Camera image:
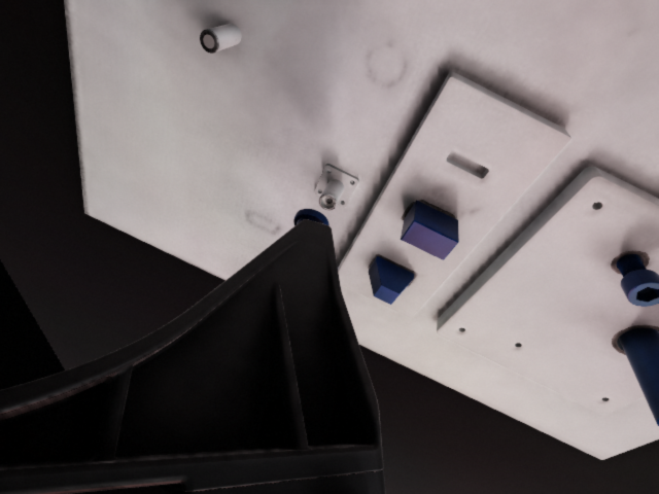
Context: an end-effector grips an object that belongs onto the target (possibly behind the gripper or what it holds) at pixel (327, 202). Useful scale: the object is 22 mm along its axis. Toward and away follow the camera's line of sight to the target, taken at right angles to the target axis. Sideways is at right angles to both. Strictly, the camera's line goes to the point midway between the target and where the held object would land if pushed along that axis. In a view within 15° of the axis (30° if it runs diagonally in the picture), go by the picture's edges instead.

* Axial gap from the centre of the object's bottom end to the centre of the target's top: 18.4 mm
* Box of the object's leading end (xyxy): [295, 207, 329, 231]
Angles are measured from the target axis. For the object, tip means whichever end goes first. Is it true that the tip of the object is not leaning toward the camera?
No
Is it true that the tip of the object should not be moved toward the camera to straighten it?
Yes
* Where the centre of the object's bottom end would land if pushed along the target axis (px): x=324, y=198
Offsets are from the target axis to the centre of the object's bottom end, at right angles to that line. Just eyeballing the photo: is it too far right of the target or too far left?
It's too far left.
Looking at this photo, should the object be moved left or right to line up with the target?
It should be moved right.
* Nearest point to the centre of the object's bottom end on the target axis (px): x=315, y=224
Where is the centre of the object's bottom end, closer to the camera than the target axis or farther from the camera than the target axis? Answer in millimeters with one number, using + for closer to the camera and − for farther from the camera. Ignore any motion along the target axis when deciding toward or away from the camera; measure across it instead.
1.2
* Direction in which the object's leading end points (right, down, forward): [0.26, -0.77, 0.58]
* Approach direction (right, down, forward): [0.25, -0.58, 0.77]
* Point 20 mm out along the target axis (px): x=314, y=226
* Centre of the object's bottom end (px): x=312, y=220
